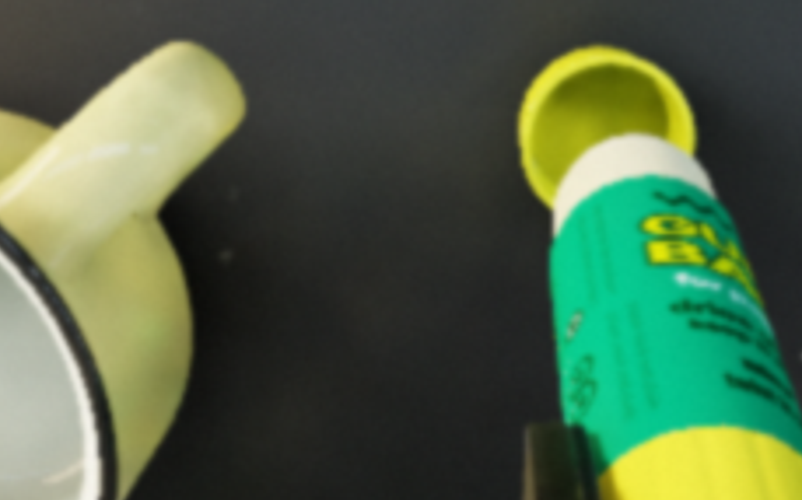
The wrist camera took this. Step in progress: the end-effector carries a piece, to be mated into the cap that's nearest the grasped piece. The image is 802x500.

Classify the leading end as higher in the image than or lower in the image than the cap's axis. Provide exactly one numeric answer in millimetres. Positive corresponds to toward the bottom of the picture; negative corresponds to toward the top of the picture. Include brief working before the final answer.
Leading end at (630, 201), cap at (607, 143)
Gap along the axis ≈ 11.8 mm
Pushed straight in, it lands at (624, 191)
Its miss has a component of 47.8 px toward the bottom of the picture
Scale that way ≈ 5.65 px/mm
Offset = 47.8 / 5.65 = 8.5 mm
Final answer: 8.5
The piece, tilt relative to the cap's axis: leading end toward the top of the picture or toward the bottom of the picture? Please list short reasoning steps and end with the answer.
Leading end at (630, 201)
50 mm back along its center line: (662, 346)
If it were straight, that would be at (663, 258)
The difference has a component of 90.4 px toward the bottom of the picture
At about 7.02 px/mm, that's 90.4 / 7.02 = 12.9 mm
Its tail end leans asin(12.9 / 50) = 15° that way, so its leading end points toward the top of the picture
Final answer: up
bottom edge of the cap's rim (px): (605, 221)
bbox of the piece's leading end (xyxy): [558, 132, 703, 266]
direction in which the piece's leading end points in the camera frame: [0.01, -0.53, 0.85]
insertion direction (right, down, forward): [0.02, -0.30, 0.95]
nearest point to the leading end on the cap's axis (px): (613, 151)
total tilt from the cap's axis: 15°
